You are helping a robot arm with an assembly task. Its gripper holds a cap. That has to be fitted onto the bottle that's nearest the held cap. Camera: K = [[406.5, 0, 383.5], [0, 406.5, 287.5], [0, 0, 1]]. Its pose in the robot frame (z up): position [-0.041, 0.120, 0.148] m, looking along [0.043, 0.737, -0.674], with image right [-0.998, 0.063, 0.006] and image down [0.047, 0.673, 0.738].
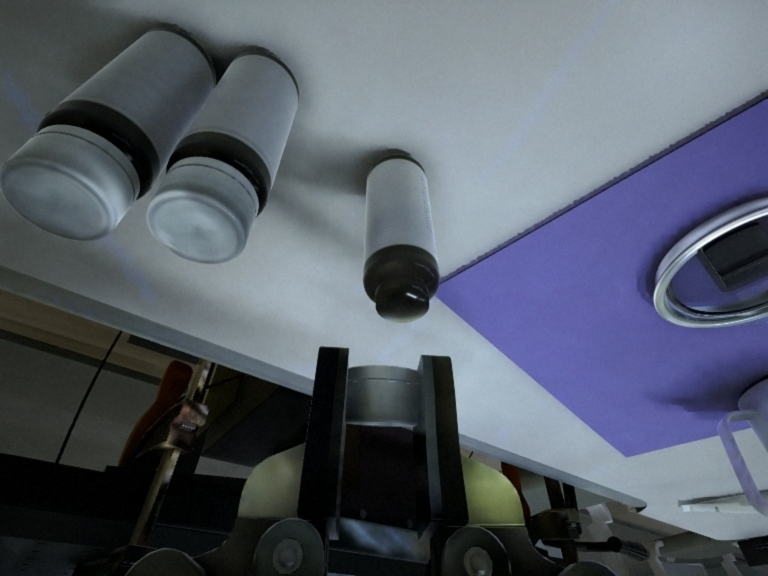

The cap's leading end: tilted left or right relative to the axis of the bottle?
right
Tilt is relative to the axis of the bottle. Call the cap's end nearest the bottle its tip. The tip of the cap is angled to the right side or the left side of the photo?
It is angled to the right side.
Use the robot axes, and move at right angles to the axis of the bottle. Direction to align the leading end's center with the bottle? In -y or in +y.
-y
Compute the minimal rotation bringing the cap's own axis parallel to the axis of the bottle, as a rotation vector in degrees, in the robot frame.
[20, -4, 0]
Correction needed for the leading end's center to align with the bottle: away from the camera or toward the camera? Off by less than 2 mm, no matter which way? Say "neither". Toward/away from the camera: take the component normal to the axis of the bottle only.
toward
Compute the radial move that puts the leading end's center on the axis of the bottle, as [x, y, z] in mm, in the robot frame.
[-6.0, -4.6, 0.0]
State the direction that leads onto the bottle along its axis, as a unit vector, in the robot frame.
[0.00, 0.00, -1.00]
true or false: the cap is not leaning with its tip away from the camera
true
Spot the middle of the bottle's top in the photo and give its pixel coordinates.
(402, 306)
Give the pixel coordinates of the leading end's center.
(383, 372)
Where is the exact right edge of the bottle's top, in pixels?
(429, 305)
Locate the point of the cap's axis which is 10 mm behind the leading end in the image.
(381, 410)
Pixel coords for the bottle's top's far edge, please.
(402, 323)
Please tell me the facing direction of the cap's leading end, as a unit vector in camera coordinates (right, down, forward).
[0.04, -0.93, 0.37]
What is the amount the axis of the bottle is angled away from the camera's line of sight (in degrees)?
50.3°
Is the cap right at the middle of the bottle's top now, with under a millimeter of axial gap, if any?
no
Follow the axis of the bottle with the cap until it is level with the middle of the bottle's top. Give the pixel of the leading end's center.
(383, 316)
